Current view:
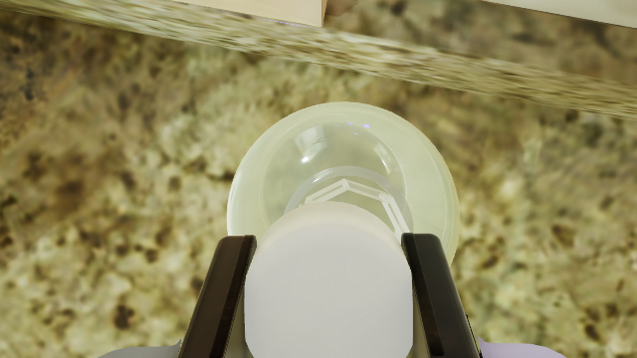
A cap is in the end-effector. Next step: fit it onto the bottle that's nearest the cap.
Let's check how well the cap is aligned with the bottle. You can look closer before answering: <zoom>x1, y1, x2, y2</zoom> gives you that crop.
<zoom>170, 48, 480, 358</zoom>
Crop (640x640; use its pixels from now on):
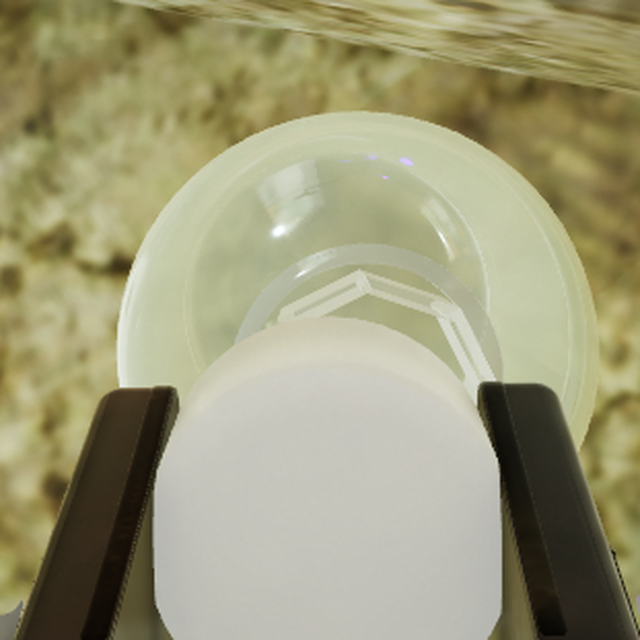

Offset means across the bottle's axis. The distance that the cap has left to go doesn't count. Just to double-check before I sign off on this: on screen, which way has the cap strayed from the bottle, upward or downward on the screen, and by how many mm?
Downward, 5.6 mm

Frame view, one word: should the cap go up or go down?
up
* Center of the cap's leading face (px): [328, 475]
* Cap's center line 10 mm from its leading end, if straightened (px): [330, 501]

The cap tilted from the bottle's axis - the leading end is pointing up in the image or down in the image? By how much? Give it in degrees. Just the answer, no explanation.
5.5° up

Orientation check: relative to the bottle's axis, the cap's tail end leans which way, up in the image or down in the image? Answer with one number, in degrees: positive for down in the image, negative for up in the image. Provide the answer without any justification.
+5.5
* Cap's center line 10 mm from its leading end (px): [329, 513]

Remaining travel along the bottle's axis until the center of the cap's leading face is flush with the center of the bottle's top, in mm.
Unclear from nearly end-on: roughly 0 to 7 mm. A look from the side would help.
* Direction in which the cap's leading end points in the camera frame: [0.01, -0.14, 0.99]
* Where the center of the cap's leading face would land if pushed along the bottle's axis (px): [327, 467]
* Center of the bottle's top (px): [374, 404]
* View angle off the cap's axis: 16.8°

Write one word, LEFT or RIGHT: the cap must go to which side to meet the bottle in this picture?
RIGHT

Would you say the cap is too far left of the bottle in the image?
Yes
